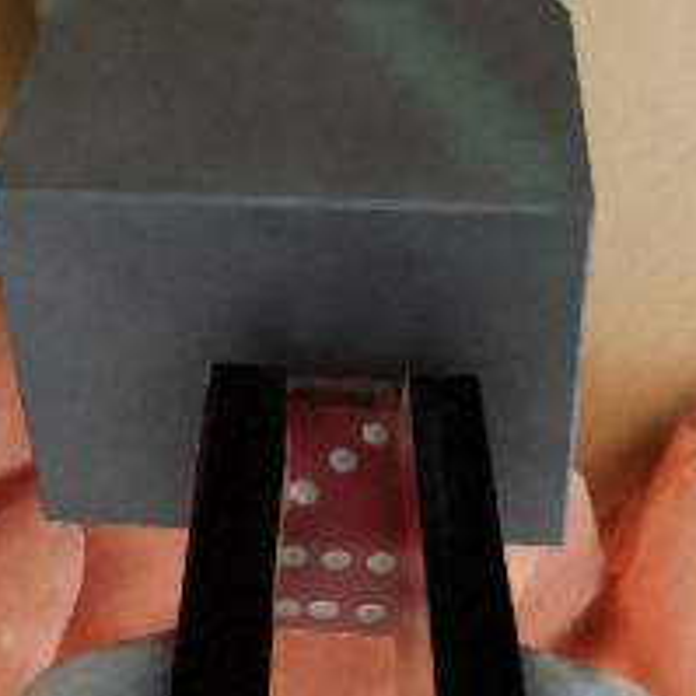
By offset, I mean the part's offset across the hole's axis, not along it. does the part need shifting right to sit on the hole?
no
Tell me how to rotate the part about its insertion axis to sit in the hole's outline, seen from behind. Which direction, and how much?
Counterclockwise, 9 degrees
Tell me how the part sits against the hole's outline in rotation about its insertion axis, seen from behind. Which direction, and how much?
Clockwise, 9 degrees
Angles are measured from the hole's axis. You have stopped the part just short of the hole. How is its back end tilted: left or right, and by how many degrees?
Right, 4°
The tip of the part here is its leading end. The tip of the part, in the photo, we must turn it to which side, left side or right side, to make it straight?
right
